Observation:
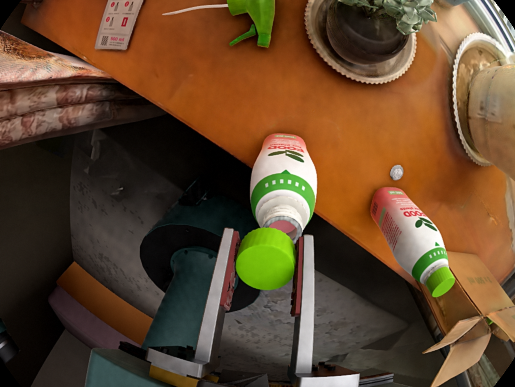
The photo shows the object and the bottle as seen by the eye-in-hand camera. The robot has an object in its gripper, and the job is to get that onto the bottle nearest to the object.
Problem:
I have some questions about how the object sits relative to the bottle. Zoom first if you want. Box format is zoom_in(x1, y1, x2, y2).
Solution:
zoom_in(220, 190, 330, 300)
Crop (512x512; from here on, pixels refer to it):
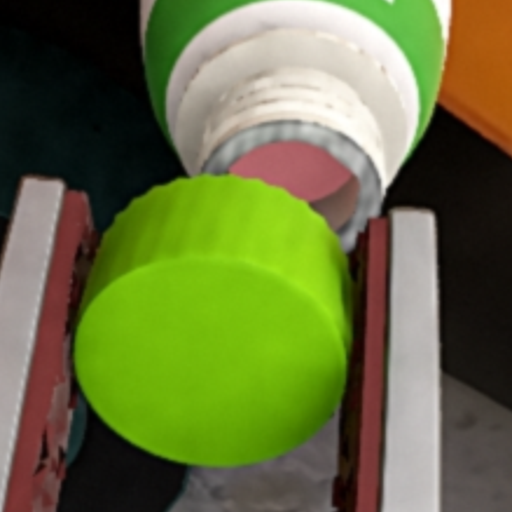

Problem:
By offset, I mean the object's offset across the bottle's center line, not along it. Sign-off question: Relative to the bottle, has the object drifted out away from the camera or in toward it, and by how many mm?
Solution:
Out away from the camera, 1.4 mm

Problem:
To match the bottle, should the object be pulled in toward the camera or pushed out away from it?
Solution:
Pulled in

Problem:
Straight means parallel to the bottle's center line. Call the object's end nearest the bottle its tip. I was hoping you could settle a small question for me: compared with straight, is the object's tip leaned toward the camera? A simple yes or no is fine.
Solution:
No

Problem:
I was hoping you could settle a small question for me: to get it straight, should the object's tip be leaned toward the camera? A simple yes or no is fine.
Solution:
Yes

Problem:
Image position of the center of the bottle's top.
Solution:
[289, 198]

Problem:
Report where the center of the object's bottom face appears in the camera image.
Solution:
[221, 287]

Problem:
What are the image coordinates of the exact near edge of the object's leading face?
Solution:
[229, 173]

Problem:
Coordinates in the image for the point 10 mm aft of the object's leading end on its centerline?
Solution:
[214, 337]

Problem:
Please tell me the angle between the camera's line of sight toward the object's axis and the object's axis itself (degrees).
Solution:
34.8 degrees

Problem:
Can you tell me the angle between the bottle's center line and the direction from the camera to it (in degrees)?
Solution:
37.0 degrees

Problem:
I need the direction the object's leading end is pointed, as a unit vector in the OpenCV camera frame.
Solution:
[0.13, -0.32, 0.94]

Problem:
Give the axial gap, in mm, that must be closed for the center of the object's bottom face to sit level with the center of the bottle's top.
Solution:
17.2 mm

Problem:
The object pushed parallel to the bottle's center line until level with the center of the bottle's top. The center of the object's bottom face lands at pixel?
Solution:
[231, 202]

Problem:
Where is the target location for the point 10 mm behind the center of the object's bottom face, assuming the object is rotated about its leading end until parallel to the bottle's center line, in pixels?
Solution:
[214, 346]
